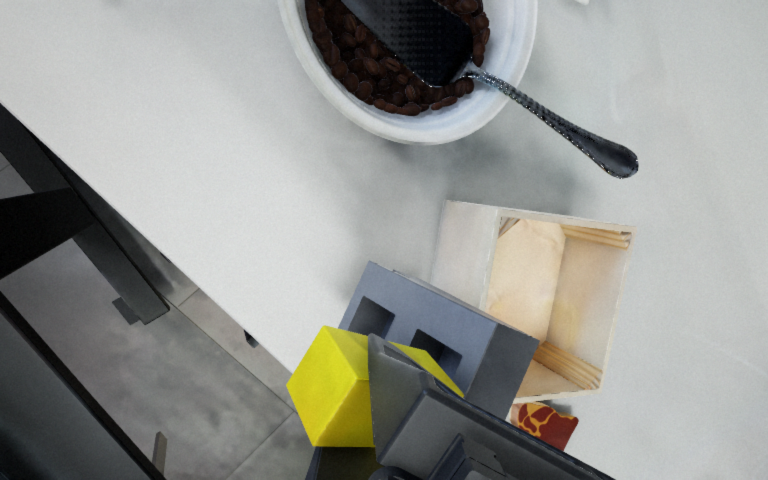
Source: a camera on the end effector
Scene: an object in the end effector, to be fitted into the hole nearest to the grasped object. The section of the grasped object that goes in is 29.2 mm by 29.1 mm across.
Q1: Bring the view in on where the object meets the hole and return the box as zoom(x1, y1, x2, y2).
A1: zoom(310, 250, 540, 480)
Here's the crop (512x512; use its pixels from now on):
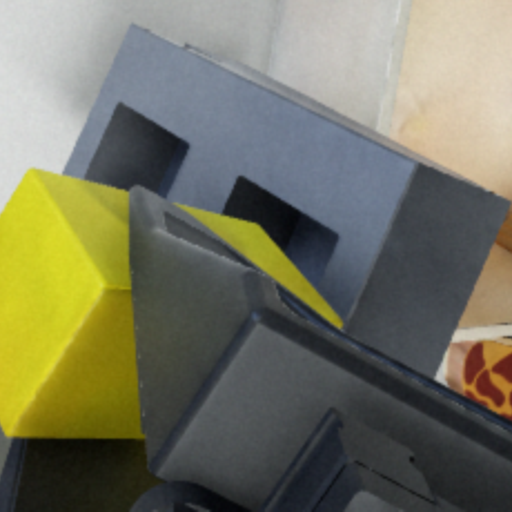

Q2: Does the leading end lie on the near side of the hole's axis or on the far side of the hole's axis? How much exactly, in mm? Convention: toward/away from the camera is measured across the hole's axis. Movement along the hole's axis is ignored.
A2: 6.4 mm to the near side

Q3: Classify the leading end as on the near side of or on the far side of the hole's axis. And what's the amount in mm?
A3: 6.4 mm to the near side

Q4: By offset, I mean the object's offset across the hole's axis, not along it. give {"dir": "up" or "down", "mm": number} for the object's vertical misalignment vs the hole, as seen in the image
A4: {"dir": "down", "mm": 11.0}

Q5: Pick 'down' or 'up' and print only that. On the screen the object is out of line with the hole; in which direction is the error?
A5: down

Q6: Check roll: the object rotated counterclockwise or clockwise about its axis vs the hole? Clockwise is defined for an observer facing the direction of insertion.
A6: clockwise

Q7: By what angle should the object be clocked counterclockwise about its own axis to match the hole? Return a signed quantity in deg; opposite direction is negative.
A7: 13

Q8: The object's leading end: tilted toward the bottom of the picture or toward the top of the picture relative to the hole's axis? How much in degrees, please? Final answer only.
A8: 1 degree up

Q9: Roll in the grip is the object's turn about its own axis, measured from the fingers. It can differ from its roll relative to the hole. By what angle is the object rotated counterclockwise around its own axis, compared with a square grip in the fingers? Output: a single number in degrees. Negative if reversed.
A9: -1

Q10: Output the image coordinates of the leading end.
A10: [260, 327]

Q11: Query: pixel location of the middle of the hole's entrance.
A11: [257, 269]

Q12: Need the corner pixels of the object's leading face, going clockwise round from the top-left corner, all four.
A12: [258, 222], [346, 323], [262, 443], [185, 331]

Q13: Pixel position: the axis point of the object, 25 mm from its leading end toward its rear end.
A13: [172, 316]

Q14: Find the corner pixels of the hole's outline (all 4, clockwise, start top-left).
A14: [239, 173], [340, 235], [277, 377], [182, 299]

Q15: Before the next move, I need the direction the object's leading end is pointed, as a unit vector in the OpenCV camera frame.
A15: [0.70, 0.32, 0.64]

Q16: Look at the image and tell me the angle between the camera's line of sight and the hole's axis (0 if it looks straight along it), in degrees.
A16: 39

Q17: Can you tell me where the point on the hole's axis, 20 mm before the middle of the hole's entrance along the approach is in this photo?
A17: [194, 255]

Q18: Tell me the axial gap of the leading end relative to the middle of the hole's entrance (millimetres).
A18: 4.3

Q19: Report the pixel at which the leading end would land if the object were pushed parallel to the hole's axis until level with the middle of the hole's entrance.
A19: [273, 329]
